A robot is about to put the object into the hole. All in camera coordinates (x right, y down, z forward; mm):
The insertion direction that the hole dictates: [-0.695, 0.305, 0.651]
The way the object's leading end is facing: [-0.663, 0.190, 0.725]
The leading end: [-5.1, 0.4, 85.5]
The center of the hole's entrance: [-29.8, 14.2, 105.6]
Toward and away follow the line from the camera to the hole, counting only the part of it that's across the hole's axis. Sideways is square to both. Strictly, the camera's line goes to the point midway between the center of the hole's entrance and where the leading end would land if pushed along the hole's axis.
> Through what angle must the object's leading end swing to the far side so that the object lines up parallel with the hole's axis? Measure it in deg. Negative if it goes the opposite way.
-6

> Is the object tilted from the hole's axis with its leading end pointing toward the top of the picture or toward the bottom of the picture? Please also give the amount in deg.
5° up

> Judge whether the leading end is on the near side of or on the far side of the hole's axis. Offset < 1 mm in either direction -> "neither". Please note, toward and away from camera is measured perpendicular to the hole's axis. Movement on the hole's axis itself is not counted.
Far side

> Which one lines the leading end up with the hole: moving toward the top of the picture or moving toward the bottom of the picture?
Down
